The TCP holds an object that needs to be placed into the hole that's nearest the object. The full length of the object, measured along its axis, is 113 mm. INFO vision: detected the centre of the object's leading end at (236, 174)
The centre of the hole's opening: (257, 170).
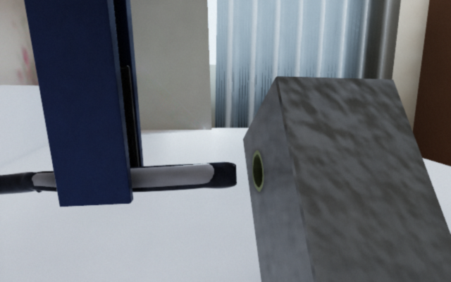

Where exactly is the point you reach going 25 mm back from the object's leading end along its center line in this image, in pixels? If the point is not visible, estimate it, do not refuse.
(174, 176)
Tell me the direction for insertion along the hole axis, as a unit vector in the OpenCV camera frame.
[0.98, -0.01, 0.20]
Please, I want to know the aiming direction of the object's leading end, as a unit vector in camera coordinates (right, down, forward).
[1.00, -0.04, -0.02]
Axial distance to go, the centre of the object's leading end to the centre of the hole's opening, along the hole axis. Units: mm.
7.2 mm
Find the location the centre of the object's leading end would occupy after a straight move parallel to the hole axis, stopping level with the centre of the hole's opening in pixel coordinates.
(253, 173)
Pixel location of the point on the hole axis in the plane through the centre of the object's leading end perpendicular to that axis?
(239, 171)
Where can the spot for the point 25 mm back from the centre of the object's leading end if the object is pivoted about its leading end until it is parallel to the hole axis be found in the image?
(173, 176)
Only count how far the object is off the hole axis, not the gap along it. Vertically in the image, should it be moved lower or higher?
Higher
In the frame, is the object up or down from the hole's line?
It's down from the line in the frame.
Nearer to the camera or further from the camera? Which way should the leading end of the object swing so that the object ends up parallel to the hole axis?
Further
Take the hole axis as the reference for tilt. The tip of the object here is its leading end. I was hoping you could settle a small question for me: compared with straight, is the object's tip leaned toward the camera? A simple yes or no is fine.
Yes
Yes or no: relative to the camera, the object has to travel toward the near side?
Yes
